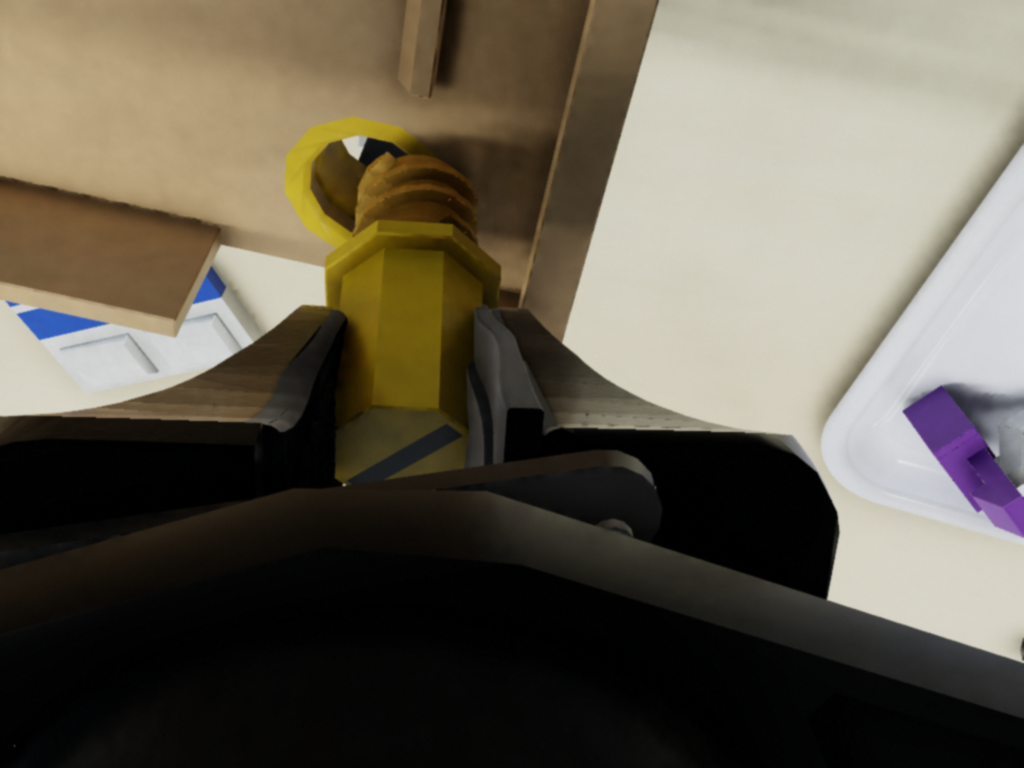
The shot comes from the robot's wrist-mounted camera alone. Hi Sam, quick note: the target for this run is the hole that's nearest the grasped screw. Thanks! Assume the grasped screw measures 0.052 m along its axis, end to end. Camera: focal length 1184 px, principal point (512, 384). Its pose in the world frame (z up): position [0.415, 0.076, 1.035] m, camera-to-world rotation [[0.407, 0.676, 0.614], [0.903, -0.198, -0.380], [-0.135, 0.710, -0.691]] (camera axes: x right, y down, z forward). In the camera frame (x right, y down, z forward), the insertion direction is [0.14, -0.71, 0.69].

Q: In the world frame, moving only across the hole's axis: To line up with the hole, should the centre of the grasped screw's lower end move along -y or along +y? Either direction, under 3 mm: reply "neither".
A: -y
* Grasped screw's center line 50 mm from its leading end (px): (404, 444)
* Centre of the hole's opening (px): (369, 192)
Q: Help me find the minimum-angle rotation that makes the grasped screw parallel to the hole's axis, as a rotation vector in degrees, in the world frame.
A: [7, -6, 0]
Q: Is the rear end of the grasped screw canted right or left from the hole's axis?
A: Right
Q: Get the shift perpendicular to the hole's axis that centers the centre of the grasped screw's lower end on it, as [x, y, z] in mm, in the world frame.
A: [0.0, -9.6, 0.0]
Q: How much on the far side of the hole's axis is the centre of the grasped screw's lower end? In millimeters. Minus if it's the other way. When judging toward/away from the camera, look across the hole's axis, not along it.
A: -6.6
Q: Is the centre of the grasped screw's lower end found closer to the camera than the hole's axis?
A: Yes
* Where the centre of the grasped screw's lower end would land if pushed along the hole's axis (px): (422, 176)
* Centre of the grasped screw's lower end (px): (418, 190)
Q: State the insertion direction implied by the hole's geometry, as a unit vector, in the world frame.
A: [0.00, 0.00, -1.00]
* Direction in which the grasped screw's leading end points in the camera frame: [-0.02, -0.74, 0.67]
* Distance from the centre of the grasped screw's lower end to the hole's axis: 9.6 mm
